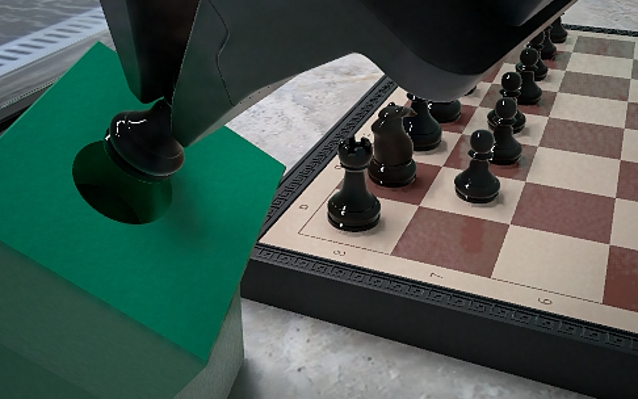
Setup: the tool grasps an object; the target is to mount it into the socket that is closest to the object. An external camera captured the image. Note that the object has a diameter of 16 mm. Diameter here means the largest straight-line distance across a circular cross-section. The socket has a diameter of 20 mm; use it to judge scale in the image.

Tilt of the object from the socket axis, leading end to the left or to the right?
left
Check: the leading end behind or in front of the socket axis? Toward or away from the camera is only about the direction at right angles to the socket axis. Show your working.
Leading end at (136, 157), socket at (124, 180)
Gap along the axis ≈ 1.9 mm
Pushed straight in, it lands at (132, 163)
Its miss has a component of 19.3 px away from the viewer
Scale that way ≈ 3.69 px/mm
Offset = 19.3 / 3.69 = 5.2 mm
So: behind
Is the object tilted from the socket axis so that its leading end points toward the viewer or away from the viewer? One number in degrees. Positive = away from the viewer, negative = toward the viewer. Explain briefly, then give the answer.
If it were straight, the object would be seen about 46° from end-on
It's seen about 59° from end-on
Its back end leans 59 - 46 = 13° away from the viewer, so its leading end points toward the viewer
So: -13
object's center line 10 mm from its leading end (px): (164, 121)
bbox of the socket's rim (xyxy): [72, 140, 172, 224]
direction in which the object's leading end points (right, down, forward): [-0.63, 0.69, 0.35]
